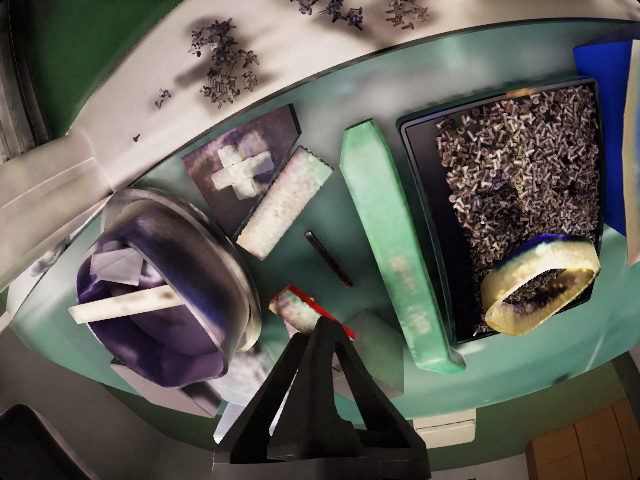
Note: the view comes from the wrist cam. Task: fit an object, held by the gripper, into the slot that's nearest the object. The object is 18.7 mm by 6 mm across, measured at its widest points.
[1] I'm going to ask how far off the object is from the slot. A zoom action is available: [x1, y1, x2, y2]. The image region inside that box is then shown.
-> [280, 260, 440, 420]
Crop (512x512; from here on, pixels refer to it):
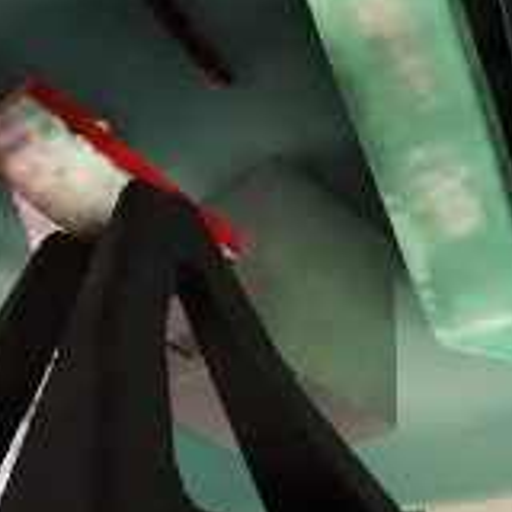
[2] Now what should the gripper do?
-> Swing the object's rear end 2.1° down in the image, pivoting on its leading end. Roll it 3.5° clockwise, as seen from its rear end. Shift the object 11.1 mm down in the image and 5.2 mm away from the camera. Then slide it straight in.
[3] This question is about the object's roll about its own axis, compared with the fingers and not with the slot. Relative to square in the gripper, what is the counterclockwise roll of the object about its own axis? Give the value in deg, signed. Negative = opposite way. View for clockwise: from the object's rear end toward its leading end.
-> 0.1
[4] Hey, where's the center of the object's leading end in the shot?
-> [202, 271]
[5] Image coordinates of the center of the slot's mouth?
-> [199, 340]
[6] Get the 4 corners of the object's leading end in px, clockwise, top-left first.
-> [168, 280], [242, 236], [240, 261], [164, 304]
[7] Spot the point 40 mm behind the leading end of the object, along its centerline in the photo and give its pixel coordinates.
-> [29, 140]
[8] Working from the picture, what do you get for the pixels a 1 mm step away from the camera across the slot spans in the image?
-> 2.8
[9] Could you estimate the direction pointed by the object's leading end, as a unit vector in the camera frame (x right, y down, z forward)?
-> [0.73, 0.65, 0.21]
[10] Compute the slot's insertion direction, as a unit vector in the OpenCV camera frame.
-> [0.75, 0.63, 0.21]
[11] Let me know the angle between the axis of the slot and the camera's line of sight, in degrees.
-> 58.6°
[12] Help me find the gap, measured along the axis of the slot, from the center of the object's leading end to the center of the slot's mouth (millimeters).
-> 10.6 mm
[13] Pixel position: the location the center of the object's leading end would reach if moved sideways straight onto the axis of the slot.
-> [156, 314]
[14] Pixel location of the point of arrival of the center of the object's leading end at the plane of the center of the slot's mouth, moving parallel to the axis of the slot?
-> [244, 299]
